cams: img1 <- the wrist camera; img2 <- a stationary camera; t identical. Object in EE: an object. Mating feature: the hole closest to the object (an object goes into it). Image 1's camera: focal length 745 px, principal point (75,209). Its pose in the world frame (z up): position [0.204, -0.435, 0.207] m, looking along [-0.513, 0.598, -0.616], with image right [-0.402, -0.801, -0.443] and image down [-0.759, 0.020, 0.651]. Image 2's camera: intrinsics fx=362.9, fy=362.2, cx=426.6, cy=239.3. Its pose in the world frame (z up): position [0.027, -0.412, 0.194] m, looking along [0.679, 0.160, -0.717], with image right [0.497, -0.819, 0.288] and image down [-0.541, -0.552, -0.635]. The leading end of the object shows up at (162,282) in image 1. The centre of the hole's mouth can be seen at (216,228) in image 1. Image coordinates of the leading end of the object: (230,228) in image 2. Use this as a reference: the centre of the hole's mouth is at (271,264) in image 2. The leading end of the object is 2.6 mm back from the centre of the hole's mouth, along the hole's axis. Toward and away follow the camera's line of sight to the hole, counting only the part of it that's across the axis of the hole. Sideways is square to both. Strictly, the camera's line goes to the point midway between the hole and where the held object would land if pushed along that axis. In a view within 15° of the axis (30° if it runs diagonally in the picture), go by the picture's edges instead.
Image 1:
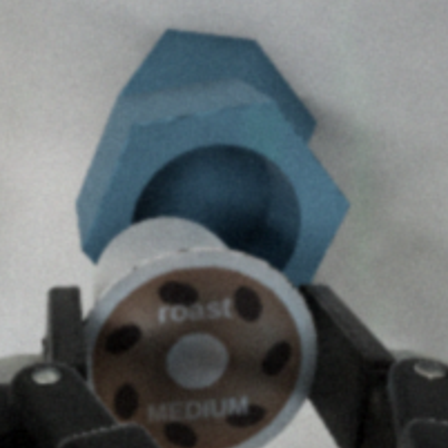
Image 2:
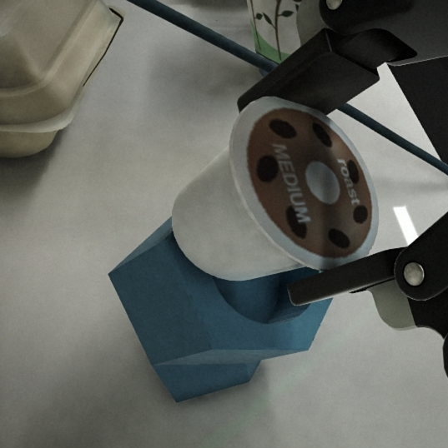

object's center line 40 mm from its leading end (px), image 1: (192,355)
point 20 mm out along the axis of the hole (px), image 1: (234,256)
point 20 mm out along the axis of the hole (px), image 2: (307,249)
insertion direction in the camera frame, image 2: [-0.83, 0.29, 0.49]
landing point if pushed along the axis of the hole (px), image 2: (225,230)
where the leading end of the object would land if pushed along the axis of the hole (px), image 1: (161,278)
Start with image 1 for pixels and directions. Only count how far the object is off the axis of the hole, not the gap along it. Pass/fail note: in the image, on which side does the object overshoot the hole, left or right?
Left
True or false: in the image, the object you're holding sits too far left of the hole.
True
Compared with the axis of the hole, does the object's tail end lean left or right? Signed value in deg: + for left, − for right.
-1
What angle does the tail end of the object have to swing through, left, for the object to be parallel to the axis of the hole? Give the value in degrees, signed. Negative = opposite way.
1
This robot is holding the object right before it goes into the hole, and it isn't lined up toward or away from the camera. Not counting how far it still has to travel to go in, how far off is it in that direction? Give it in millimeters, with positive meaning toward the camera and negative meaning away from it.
-6.0 mm
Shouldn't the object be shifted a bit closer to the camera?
Yes
